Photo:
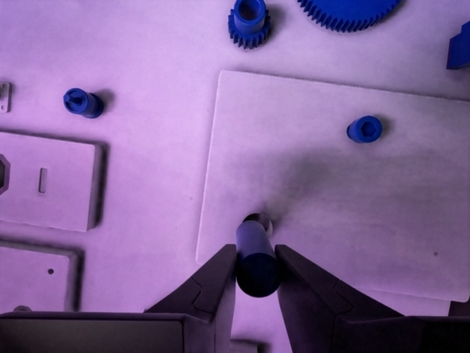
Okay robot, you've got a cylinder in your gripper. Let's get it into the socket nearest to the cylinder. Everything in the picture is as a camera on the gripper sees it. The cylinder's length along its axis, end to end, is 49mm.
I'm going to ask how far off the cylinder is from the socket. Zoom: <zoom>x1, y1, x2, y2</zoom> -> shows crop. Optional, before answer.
<zoom>220, 190, 320, 290</zoom>
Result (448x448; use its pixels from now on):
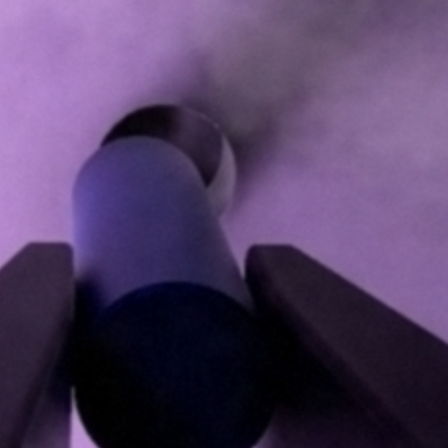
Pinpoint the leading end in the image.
(138, 201)
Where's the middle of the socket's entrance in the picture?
(165, 173)
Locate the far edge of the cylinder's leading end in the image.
(149, 266)
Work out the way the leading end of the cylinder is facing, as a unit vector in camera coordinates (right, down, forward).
[0.00, -0.06, 1.00]
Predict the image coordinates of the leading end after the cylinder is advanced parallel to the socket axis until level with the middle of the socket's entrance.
(137, 192)
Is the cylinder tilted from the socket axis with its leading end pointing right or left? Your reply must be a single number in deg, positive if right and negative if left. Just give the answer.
-1
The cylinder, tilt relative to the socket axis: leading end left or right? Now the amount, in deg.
Left, 1°
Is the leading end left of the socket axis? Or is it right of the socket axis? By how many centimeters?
Left, 0.37 cm
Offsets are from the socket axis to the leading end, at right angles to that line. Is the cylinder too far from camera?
Yes
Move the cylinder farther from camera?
No
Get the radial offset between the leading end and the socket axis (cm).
0.41 cm
